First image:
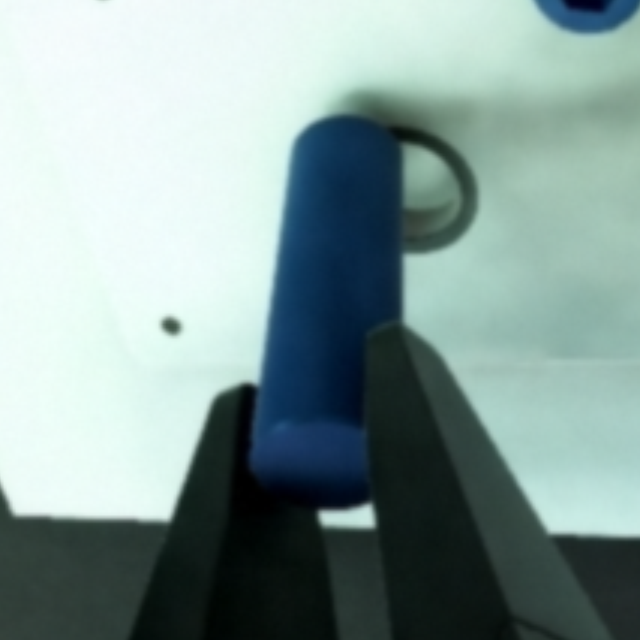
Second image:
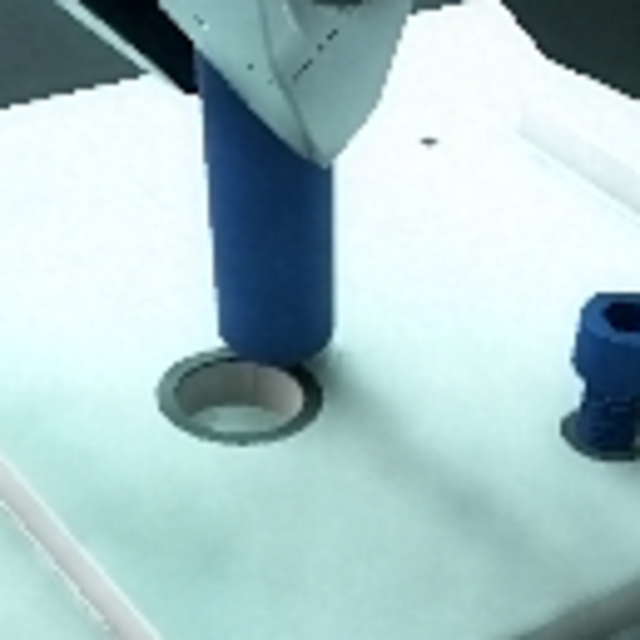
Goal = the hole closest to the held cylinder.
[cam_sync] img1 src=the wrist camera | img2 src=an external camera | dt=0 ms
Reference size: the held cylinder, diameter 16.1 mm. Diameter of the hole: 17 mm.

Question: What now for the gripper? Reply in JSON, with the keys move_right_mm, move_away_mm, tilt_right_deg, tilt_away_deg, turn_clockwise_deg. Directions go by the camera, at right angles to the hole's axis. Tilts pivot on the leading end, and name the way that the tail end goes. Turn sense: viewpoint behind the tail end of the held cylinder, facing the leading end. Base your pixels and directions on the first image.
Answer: {"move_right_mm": 9.4, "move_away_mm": 5.5, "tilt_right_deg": -12, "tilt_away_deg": -5, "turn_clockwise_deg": 0}
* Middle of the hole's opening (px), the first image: (403, 192)
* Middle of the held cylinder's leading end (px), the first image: (347, 157)
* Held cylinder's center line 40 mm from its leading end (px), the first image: (331, 394)
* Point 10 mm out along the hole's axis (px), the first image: (390, 232)
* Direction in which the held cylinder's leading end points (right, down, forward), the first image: [0.03, -0.57, 0.82]
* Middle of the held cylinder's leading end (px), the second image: (276, 325)
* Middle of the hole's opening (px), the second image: (239, 394)
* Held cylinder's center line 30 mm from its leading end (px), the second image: (270, 152)
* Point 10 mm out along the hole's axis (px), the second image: (241, 331)
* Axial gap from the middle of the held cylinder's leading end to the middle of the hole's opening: 4.7 mm
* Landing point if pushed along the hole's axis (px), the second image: (275, 353)
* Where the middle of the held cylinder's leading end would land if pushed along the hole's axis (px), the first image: (354, 140)
